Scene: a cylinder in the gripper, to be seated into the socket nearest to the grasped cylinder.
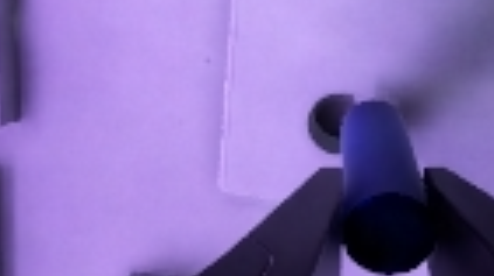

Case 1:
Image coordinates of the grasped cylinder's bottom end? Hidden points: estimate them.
[373, 129]
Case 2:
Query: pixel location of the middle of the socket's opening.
[339, 124]
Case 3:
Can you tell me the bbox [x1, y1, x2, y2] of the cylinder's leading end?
[341, 98, 405, 158]
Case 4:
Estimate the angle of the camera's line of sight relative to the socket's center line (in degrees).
17 deg
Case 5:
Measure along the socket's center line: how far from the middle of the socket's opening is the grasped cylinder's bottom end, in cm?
Can't tell exactly from this far: probably 0 to 1.6 cm. A closer look would help.
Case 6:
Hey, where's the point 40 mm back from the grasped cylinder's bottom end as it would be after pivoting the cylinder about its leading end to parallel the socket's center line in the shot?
[372, 195]
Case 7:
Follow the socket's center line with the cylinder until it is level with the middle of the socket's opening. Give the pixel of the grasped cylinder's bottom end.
[373, 119]
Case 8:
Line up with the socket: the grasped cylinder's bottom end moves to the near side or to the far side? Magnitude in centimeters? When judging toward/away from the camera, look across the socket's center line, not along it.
Far side, 0.2 cm
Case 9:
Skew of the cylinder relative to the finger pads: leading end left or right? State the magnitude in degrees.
0 deg
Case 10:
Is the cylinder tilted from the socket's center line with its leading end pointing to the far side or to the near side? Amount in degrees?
Near side, 3 deg
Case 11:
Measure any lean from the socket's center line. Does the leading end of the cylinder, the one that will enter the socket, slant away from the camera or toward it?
toward
